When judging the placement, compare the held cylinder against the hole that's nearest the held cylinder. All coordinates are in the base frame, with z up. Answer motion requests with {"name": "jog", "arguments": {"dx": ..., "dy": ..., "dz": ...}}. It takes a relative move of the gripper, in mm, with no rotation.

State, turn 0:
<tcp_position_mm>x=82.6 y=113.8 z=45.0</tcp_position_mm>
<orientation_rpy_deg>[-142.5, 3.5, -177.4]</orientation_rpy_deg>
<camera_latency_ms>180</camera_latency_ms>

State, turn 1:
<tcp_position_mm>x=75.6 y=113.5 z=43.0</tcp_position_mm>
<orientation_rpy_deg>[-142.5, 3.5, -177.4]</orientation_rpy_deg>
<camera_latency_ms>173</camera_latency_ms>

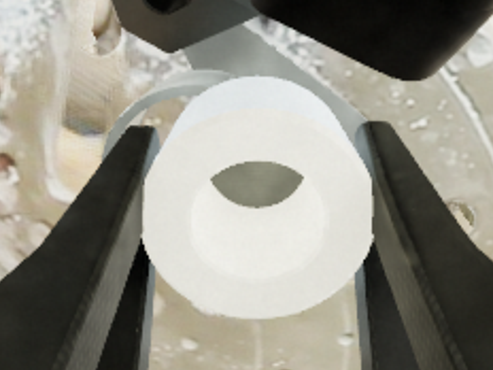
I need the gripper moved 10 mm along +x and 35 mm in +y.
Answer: {"name": "jog", "arguments": {"dx": 10.0, "dy": 35.0, "dz": 0.0}}
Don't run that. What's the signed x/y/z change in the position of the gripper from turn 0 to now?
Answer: x=-7.0 y=-0.3 z=-2.0
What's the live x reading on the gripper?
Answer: 75.6 mm
